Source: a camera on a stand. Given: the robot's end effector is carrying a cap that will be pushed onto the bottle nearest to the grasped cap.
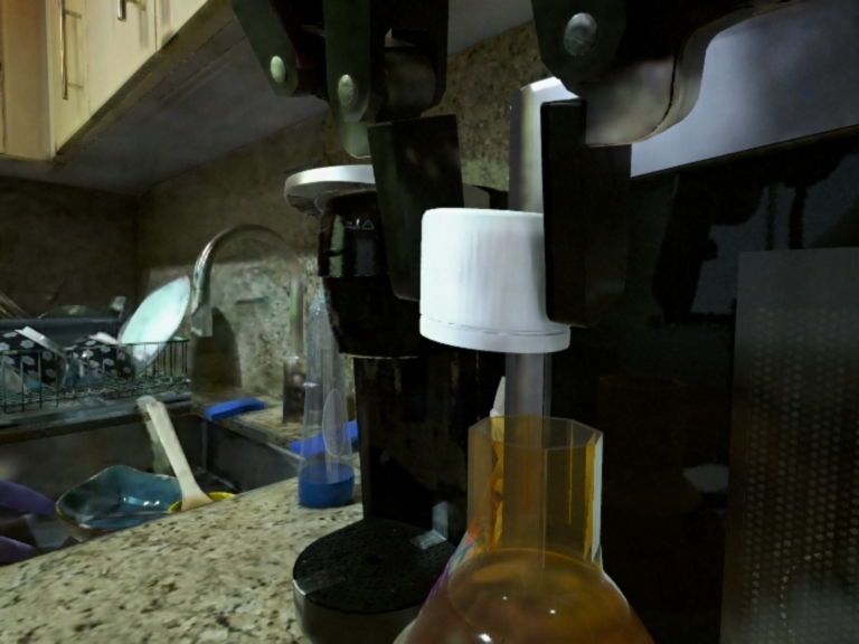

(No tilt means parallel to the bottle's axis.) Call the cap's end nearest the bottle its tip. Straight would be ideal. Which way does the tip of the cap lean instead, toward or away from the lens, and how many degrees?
Away from the lens, 6°

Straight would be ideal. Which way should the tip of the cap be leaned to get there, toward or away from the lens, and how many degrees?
Toward the lens, 6°

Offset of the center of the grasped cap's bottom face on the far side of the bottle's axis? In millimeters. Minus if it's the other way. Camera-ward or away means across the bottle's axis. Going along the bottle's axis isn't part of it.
5.5

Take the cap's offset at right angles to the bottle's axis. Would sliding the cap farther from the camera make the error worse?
Yes
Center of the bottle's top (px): [534, 429]
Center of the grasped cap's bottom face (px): [493, 336]
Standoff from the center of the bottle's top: 17.7 mm
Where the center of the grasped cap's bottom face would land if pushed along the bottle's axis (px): [492, 420]
